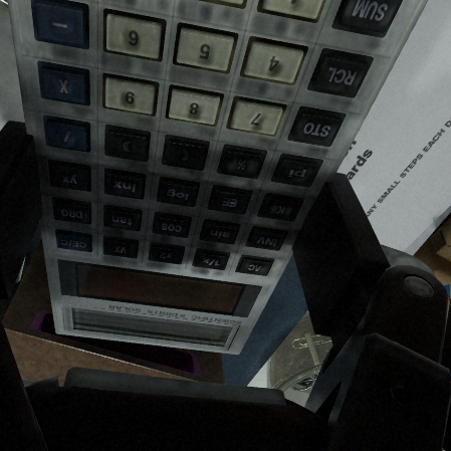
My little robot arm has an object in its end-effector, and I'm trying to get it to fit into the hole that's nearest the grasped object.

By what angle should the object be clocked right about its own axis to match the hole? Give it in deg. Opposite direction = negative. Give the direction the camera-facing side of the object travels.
-1

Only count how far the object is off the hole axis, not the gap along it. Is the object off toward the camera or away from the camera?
toward the camera

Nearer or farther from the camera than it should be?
nearer

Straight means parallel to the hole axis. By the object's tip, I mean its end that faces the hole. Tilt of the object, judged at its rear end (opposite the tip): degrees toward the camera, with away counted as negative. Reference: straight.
17°

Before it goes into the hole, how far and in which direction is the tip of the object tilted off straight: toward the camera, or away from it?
17° away from the camera

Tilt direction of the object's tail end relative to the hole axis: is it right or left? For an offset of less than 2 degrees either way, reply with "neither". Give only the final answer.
left
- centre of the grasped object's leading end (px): (150, 333)
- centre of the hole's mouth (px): (121, 343)
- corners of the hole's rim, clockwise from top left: (44, 311), (193, 354), (194, 373), (38, 330)
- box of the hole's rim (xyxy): [38, 311, 194, 373]
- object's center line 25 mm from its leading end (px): (157, 292)
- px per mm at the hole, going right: 2.2
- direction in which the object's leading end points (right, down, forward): [-0.15, 0.58, 0.80]
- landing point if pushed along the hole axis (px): (130, 371)
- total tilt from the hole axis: 19 degrees
